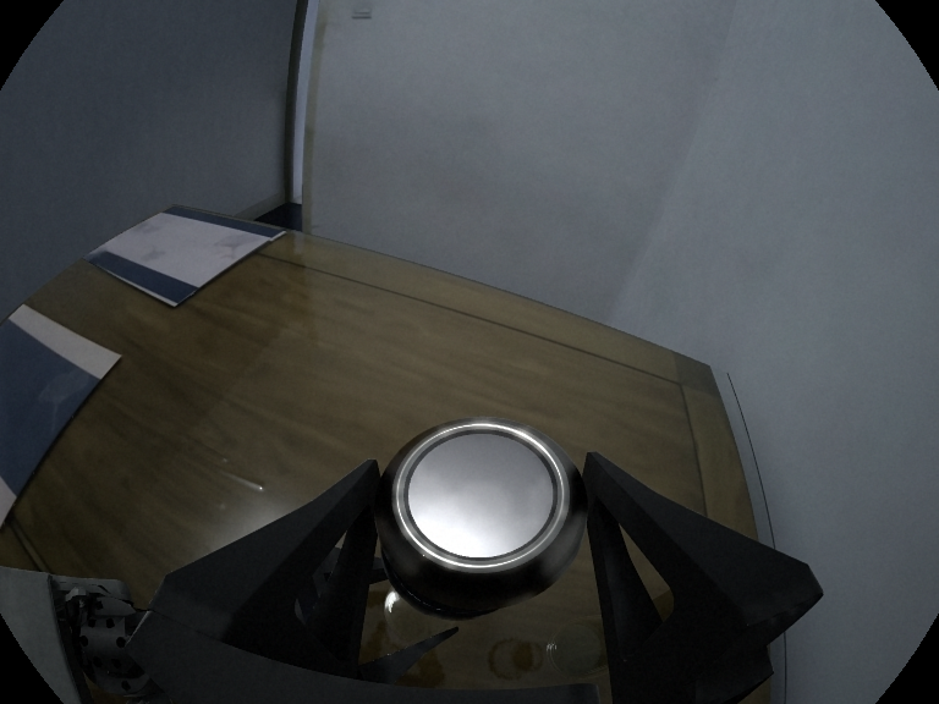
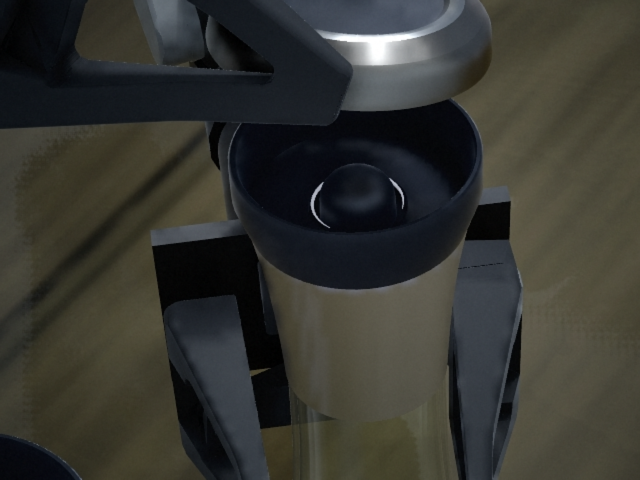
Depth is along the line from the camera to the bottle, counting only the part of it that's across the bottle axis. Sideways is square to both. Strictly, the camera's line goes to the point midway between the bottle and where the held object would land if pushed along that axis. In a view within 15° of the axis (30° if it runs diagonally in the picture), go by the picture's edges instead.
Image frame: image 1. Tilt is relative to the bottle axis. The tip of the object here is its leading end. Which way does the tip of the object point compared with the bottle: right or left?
Right
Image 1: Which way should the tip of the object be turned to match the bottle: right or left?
Left
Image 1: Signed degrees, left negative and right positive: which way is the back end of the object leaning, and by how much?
-13°
